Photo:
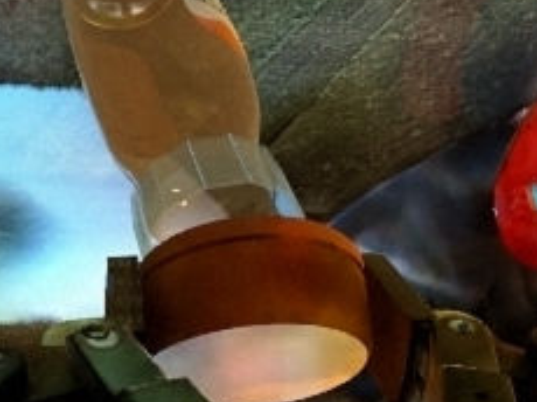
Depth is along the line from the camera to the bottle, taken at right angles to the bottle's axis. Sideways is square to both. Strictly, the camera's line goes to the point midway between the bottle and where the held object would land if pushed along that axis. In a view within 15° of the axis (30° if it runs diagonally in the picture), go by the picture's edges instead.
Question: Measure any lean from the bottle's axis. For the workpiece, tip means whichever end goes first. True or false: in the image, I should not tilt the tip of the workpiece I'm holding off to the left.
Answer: False
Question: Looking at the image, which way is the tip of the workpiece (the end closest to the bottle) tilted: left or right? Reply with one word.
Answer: right
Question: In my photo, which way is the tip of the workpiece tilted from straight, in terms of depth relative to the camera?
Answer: Toward the camera
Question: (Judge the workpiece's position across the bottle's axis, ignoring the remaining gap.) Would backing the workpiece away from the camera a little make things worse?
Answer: No
